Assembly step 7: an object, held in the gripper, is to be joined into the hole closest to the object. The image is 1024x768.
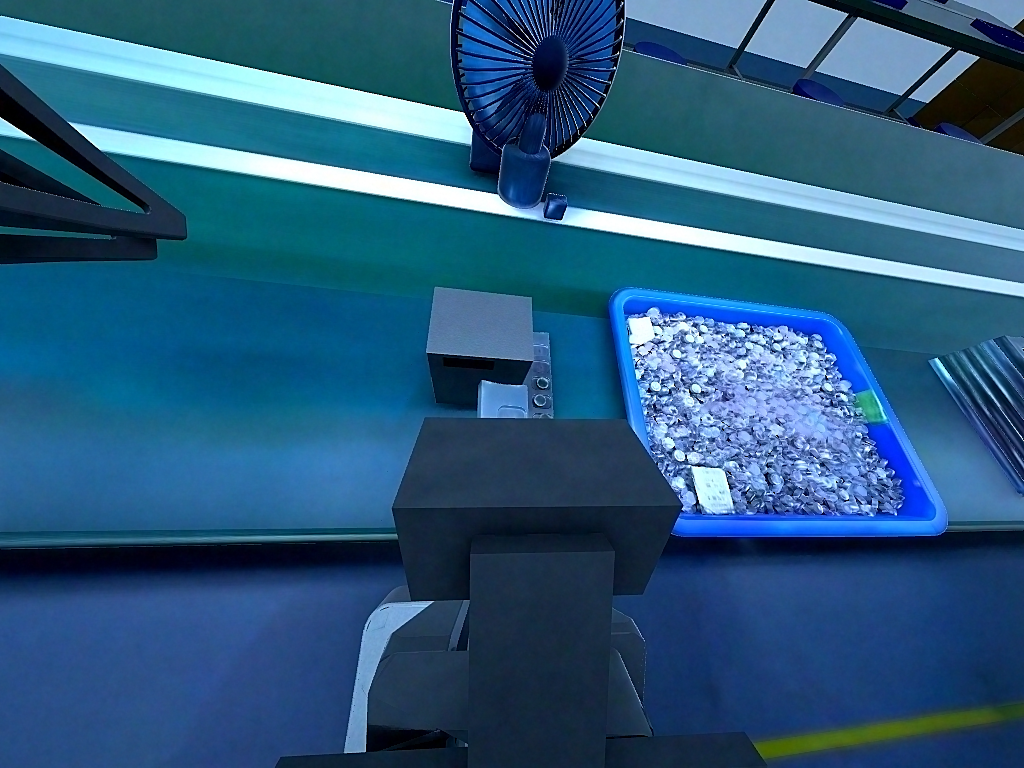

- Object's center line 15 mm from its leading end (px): (502, 405)
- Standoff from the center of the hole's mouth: 16.5 mm
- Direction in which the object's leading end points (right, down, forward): [-0.01, -0.92, 0.40]
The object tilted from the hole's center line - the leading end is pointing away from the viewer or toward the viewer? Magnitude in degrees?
0.8 degrees toward
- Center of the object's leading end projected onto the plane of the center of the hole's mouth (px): (503, 364)
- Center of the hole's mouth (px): (469, 363)
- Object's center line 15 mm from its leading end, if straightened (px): (502, 404)
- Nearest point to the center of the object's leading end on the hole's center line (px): (467, 384)
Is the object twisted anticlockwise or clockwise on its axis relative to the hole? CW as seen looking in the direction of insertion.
Clockwise
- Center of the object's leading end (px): (502, 385)
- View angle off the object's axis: 66.9 degrees
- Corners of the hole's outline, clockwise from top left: (442, 357), (495, 361), (493, 369), (443, 366)
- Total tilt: 1.0 degrees
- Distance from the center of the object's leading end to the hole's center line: 24.8 mm
